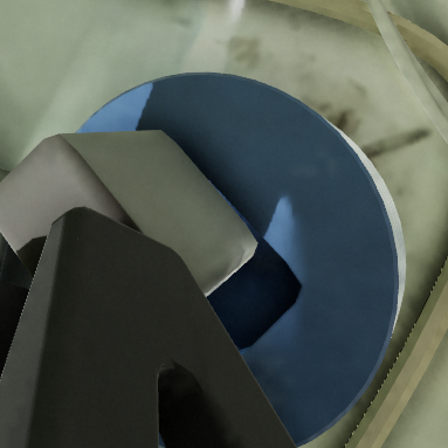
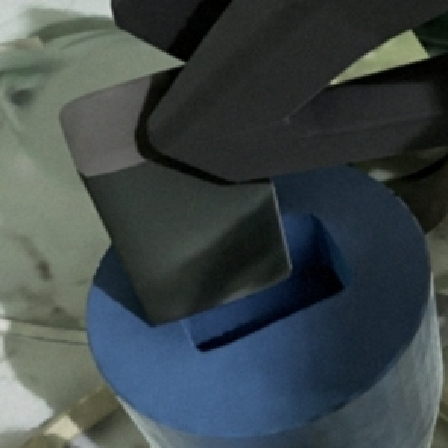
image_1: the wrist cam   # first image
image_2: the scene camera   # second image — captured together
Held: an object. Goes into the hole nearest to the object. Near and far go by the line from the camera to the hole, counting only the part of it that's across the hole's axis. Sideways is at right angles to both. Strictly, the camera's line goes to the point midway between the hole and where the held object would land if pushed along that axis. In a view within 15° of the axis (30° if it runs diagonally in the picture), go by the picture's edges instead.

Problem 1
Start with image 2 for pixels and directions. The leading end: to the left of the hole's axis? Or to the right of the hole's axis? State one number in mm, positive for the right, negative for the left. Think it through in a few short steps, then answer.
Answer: Leading end at (214, 275), hole at (258, 279)
Gap along the axis ≈ 1.9 mm
Pushed straight in, it lands at (217, 282)
Its miss has a component of 39.7 px to the left
Scale that way ≈ 6.63 px/mm
Offset = 39.7 / 6.63 = 6.0 mm
Answer: -6.0
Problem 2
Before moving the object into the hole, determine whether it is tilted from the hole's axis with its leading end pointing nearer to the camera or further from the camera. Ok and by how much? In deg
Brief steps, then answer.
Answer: If it were straight, the object would be seen about 40° from end-on
It's seen about 35° from end-on
Its back end leans 40 - 35 = 5° nearer to the camera, so its leading end points further from the camera
Answer: Further, 5°
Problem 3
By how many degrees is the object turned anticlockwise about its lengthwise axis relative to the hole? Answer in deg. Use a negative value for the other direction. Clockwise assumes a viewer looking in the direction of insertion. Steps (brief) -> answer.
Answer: Across its leading end, its midline runs from (142, 300) to (282, 250)
Matched to the hole, that would run from (144, 304) to (280, 247)
So it's rolled about 3° clockwise
Answer: -3
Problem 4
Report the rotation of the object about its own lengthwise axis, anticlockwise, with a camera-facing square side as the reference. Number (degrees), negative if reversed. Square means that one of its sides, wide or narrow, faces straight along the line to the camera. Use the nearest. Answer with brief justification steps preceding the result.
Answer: Across its leading end, its midline runs from (142, 300) to (282, 250)
Square to the camera, that would run from (141, 297) to (283, 253)
So it's rolled about 3° anticlockwise
Answer: +3
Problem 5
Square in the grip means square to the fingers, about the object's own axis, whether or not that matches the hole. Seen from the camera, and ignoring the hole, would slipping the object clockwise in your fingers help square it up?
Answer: Yes
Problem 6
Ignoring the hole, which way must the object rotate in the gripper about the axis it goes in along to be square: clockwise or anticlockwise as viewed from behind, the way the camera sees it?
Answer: clockwise
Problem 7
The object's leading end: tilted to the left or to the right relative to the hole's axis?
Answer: Left
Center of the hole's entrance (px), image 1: (198, 255)
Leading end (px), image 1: (180, 211)
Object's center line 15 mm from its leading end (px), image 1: (144, 223)
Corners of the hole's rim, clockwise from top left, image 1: (176, 146), (310, 288), (221, 375), (98, 227)
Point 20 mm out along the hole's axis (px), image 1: (155, 265)
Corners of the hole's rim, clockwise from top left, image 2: (159, 276), (313, 208), (360, 282), (197, 358)
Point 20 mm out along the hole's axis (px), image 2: (226, 193)
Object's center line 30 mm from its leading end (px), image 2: (168, 143)
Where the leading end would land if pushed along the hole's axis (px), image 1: (184, 211)
